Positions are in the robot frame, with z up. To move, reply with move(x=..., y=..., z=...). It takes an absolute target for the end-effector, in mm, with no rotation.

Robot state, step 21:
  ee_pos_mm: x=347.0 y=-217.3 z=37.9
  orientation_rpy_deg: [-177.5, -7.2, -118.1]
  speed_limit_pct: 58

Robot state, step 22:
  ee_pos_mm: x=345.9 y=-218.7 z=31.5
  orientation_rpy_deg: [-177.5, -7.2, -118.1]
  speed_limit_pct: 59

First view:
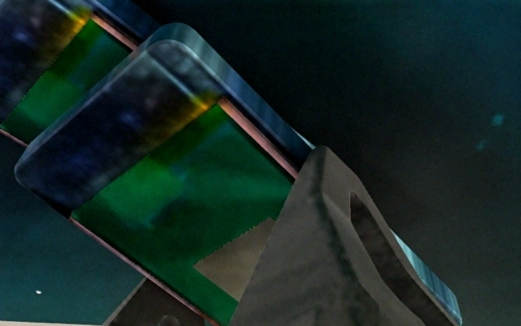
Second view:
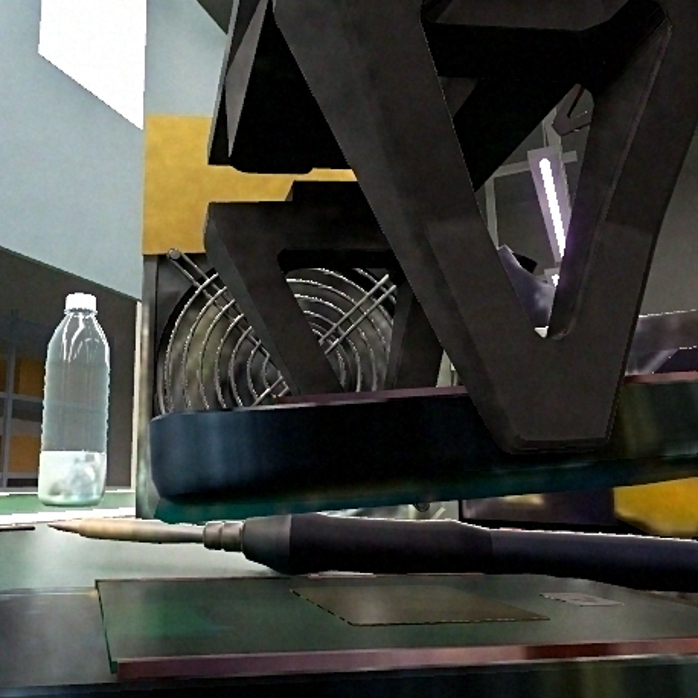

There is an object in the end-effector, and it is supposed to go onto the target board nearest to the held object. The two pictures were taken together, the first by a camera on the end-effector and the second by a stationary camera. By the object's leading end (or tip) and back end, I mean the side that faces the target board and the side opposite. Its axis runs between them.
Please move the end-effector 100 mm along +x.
move(x=445.9, y=-218.7, z=31.5)

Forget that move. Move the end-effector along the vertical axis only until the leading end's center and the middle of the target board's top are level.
move(x=345.9, y=-218.7, z=16.6)
